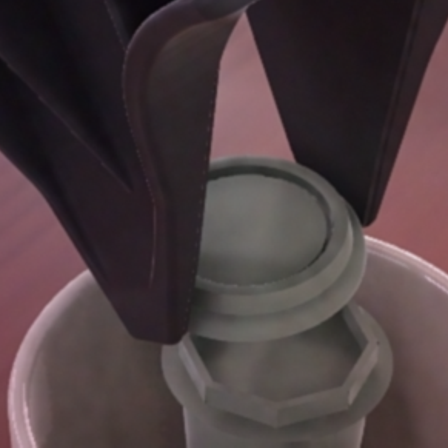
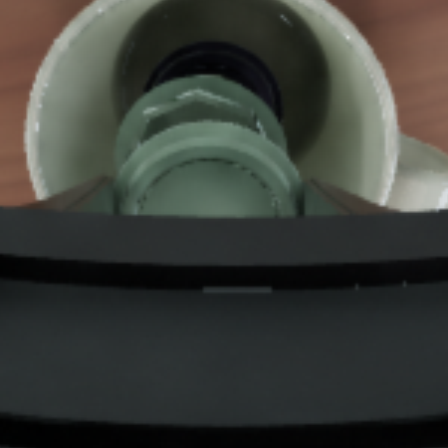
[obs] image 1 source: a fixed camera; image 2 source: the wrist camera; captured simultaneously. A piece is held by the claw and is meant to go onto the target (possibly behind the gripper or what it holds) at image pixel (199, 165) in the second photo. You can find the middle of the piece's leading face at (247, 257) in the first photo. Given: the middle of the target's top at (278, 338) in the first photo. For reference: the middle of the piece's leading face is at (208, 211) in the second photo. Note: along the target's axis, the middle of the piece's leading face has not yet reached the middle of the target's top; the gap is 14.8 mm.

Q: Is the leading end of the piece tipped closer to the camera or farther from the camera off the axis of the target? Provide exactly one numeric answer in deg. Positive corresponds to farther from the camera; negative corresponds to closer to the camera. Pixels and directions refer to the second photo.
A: 0
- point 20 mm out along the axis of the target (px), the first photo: (282, 242)
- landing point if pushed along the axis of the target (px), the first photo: (244, 328)
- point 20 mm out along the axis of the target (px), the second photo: (193, 195)
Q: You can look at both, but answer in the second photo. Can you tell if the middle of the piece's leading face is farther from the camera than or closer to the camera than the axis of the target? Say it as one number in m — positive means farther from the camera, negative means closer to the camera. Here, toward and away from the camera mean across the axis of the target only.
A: 0.004
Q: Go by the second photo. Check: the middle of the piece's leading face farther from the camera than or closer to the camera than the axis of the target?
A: farther
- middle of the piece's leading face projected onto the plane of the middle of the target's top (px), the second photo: (212, 187)
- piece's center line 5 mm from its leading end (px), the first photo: (246, 234)
